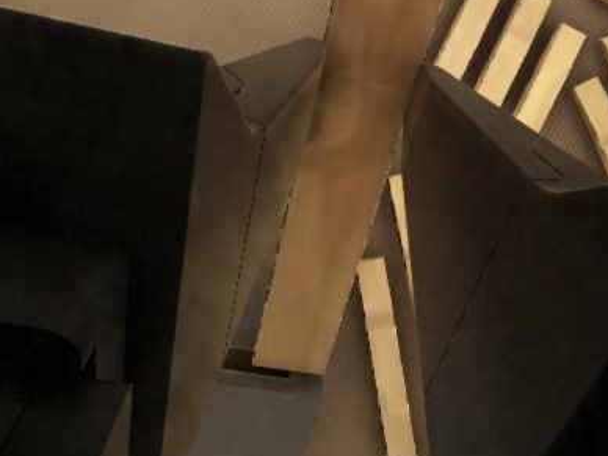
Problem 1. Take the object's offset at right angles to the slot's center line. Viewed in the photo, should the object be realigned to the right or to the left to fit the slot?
Left
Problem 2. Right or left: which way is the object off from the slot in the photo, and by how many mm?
Right, 10 mm
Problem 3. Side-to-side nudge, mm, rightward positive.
-10 mm
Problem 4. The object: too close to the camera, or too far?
Too close
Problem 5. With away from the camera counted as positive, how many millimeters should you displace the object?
1 mm
